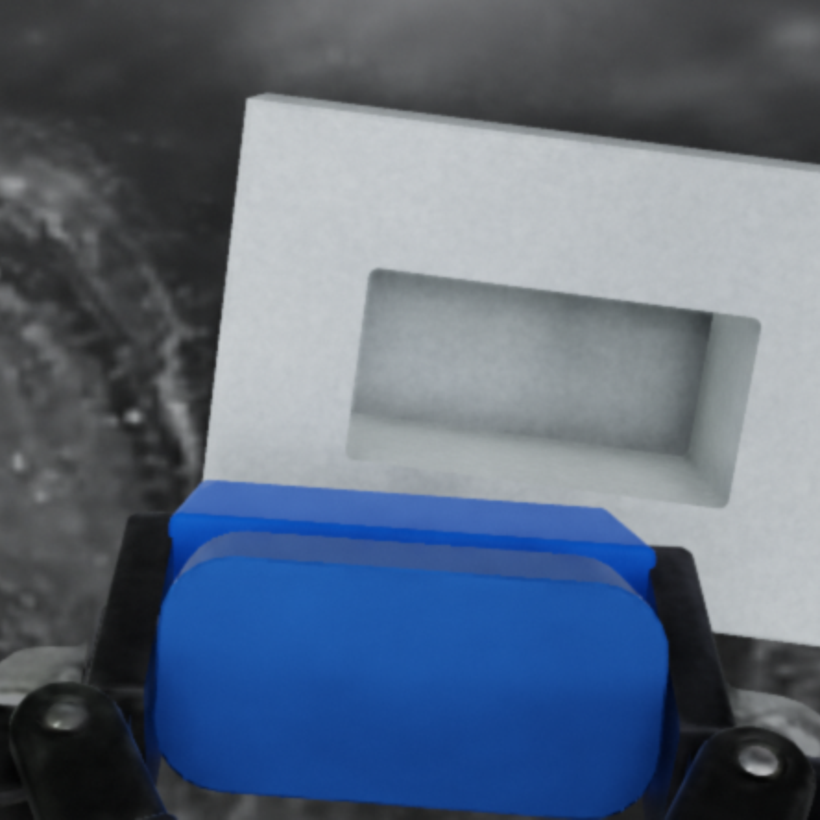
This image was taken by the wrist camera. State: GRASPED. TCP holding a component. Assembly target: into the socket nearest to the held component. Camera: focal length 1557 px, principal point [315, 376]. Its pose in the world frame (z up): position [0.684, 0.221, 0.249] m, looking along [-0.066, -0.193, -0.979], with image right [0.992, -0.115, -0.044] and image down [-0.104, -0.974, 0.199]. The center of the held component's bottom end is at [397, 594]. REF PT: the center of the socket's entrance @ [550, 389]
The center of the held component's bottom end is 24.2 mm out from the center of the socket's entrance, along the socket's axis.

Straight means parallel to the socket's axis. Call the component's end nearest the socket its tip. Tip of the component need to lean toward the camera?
Yes
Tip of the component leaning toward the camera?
No
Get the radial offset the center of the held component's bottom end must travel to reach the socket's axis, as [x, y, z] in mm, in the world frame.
[28.1, 24.3, 0.0]
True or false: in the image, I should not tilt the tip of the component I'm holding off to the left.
True
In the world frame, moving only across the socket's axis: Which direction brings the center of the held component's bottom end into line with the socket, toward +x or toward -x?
+x
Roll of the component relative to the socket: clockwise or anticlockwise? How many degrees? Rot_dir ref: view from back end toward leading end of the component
4 degrees anticlockwise
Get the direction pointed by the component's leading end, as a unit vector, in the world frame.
[-0.03, -0.15, -0.99]
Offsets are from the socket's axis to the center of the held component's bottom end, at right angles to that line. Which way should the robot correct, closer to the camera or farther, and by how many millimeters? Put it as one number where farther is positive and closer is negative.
-21.2 mm
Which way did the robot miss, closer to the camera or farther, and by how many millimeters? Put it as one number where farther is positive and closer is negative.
+21.2 mm
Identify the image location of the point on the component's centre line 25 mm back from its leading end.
[401, 628]
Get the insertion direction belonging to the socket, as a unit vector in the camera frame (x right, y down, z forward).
[0.04, -0.20, 0.98]
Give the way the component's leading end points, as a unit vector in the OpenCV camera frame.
[0.03, -0.05, 1.00]
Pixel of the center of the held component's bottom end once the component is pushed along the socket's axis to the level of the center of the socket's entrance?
[396, 546]
